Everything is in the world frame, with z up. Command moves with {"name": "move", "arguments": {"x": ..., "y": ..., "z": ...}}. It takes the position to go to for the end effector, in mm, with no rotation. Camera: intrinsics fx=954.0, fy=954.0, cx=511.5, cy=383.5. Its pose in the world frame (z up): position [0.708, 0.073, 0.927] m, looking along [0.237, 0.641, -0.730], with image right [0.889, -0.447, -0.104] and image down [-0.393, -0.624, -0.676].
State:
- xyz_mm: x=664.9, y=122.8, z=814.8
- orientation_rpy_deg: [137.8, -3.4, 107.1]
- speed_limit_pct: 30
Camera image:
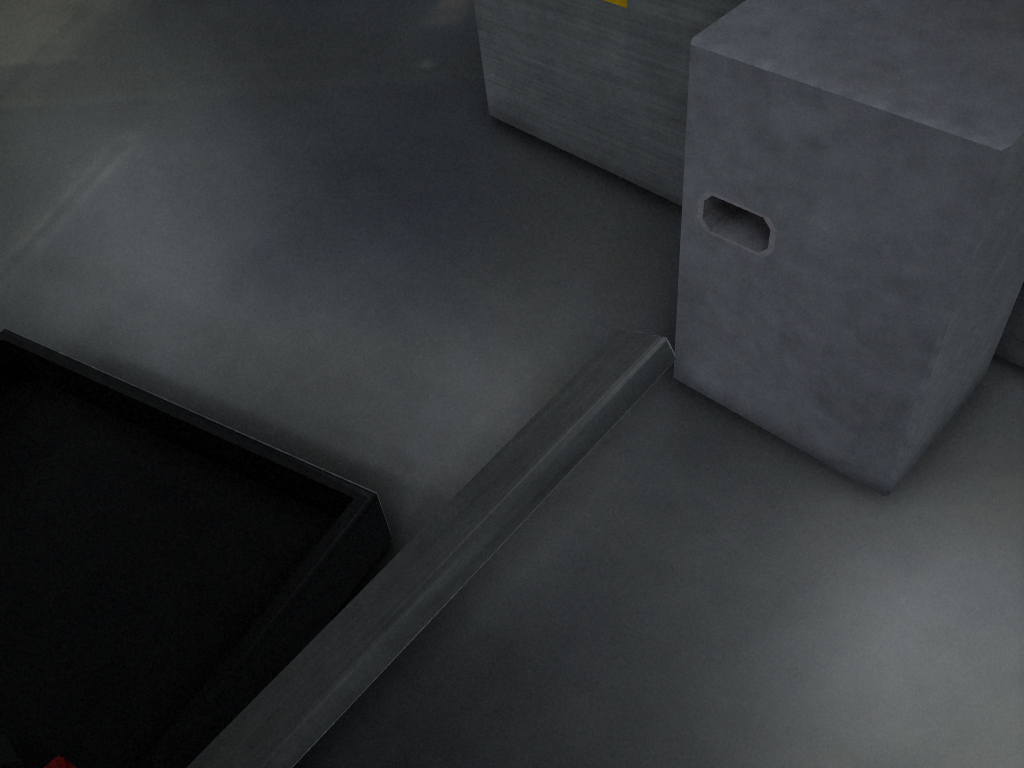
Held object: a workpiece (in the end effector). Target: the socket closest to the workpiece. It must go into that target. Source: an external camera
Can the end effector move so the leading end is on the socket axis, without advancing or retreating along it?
{"name": "move", "arguments": {"x": 664.0, "y": 125.4, "z": 818.5}}
